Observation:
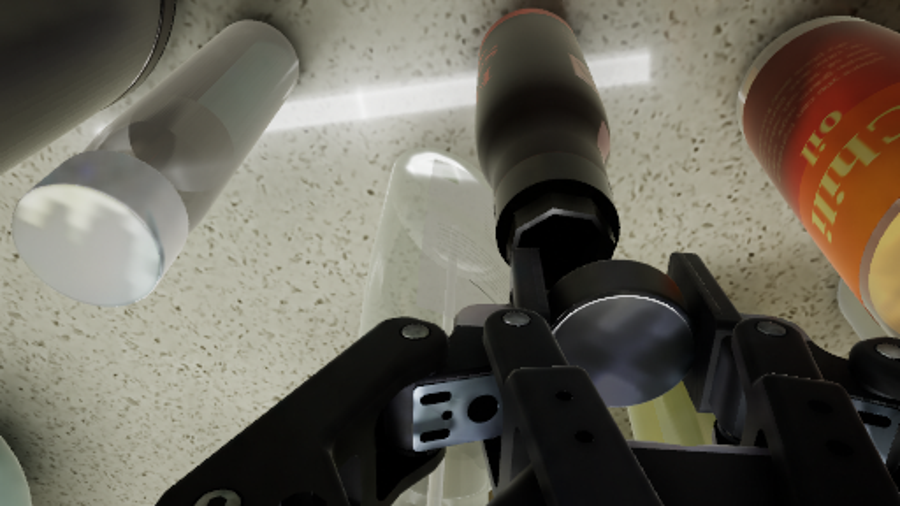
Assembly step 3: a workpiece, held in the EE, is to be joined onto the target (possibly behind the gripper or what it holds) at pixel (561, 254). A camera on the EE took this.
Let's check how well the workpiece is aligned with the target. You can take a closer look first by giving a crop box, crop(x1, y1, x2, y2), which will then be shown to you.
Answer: crop(400, 120, 690, 410)
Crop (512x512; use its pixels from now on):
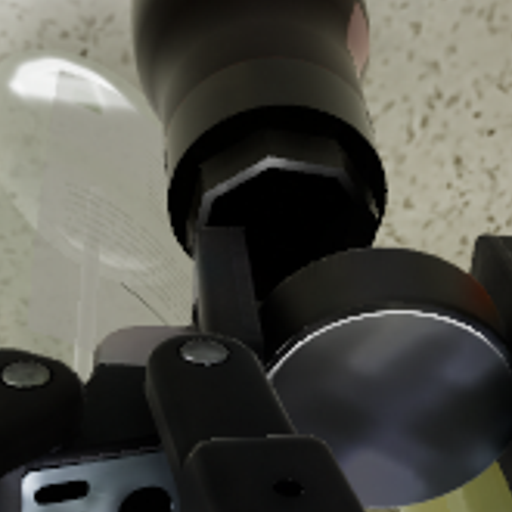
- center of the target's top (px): (282, 239)
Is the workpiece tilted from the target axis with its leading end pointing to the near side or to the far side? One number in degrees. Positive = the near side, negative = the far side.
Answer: -2
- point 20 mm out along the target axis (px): (297, 324)
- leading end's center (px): (371, 350)
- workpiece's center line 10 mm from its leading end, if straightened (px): (383, 402)
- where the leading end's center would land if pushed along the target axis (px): (347, 255)
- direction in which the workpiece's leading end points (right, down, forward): [0.06, -0.53, 0.85]
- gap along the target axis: 21.5 mm
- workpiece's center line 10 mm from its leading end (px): (383, 400)
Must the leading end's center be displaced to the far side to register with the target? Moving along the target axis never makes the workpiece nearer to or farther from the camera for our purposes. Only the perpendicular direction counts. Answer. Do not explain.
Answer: no
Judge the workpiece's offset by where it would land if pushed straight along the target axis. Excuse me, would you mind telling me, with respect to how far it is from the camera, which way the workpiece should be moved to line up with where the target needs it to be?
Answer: Nearer the camera
